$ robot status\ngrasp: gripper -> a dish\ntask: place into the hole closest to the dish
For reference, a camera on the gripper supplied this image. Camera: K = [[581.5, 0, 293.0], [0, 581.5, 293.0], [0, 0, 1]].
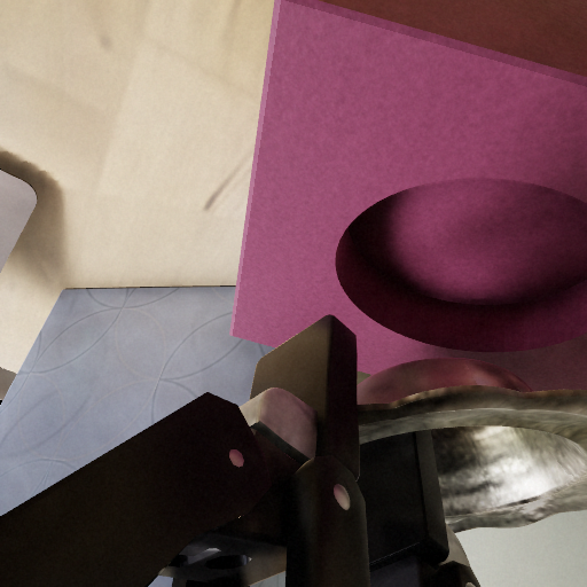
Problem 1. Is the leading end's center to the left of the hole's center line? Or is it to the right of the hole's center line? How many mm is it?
7.6 mm left
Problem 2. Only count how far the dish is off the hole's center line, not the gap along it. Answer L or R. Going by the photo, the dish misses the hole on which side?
L
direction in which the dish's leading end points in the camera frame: [-0.01, -0.81, 0.58]
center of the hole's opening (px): (473,281)
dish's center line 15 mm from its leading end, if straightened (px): (424,449)
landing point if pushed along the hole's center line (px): (434,349)
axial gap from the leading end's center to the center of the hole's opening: 12.6 mm
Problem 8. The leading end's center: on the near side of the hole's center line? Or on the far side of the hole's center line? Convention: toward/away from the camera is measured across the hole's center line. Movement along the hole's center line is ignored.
far side
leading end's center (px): (430,392)
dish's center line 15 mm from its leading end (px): (439,449)
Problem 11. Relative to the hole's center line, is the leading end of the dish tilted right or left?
left
